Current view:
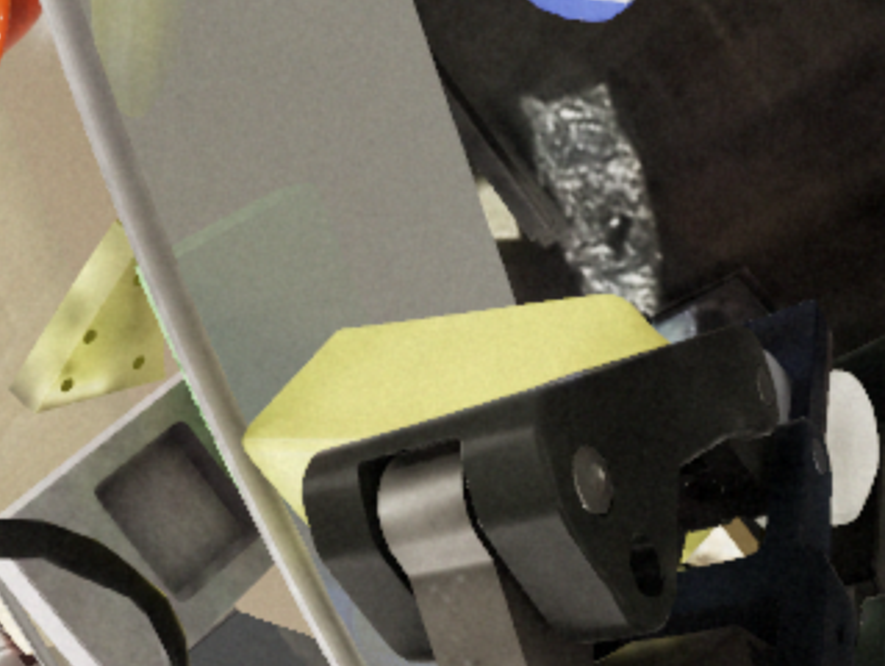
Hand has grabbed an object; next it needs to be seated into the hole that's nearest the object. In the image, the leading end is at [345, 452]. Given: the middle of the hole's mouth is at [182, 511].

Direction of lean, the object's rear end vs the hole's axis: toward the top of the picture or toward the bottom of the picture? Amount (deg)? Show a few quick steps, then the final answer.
Leading end at [345, 452]
50 mm back along its center line: [488, 453]
If it were straight, that would be at [472, 416]
The difference has a component of 39.5 px toward the bottom of the picture
At about 4.66 px/mm, that's 39.5 / 4.66 = 8.5 mm
Its rear end leans asin(8.5 / 50) = 10° that way, so its leading end points toward the top of the picture
Answer: 10 degrees down
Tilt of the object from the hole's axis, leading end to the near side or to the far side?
near side
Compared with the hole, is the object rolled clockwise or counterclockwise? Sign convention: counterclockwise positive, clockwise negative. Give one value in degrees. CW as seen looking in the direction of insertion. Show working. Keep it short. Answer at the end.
Across its leading end, its midline runs from [288, 378] to [398, 519]
Matched to the hole, that would run from [296, 370] to [392, 528]
So it's rolled about 7° counterclockwise
Answer: 7
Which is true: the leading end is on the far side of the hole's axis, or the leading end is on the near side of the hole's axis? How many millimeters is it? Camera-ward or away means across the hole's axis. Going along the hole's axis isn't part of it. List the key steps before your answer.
Leading end at [345, 452], hole at [182, 511]
Gap along the axis ≈ 116.5 mm
Pushed straight in, it lands at [163, 499]
Its miss has a component of 15.5 px to the near side
Scale that way ≈ 2.6 px/mm
Offset = 15.5 / 2.6 = 6.0 mm
Answer: 6.0 mm to the near side
